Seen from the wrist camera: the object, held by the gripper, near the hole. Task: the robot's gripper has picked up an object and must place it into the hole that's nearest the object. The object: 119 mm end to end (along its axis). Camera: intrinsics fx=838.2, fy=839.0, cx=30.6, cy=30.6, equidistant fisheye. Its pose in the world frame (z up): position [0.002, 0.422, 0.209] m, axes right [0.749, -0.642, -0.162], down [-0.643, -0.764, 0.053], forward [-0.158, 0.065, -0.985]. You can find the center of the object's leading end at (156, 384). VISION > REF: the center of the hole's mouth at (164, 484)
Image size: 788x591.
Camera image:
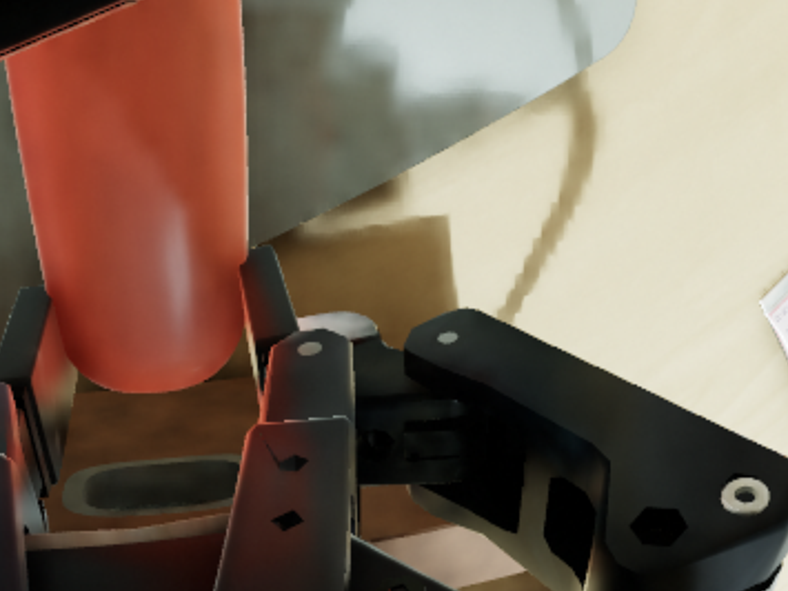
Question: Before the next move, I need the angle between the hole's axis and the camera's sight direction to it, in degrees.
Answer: 56 degrees
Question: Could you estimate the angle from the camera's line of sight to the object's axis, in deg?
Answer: 60 degrees
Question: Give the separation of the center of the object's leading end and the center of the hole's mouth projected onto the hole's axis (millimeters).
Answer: 29.8 mm
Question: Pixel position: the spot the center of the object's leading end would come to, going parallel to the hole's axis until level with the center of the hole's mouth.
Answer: (167, 506)
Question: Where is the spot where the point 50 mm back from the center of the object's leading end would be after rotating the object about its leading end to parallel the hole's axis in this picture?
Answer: (129, 135)
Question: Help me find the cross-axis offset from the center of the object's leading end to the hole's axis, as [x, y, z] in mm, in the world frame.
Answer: [-0.6, 0.4, -8.5]
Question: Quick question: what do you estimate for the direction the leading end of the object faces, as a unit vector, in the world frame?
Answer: [-0.56, -0.83, -0.06]
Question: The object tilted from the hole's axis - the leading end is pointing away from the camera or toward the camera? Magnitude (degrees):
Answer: away, 3 degrees
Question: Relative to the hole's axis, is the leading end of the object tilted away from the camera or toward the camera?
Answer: away
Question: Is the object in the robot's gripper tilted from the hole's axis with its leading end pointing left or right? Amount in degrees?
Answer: left, 1 degree
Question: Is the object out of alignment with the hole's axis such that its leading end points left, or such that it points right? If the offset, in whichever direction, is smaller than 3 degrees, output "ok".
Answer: ok
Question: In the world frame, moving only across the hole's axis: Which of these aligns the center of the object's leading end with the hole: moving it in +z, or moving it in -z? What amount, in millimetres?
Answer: -z, 8.5 mm
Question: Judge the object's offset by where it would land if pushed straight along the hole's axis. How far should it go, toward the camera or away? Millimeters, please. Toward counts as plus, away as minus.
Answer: -8.5 mm
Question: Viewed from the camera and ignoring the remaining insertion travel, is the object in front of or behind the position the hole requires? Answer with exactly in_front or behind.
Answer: in_front
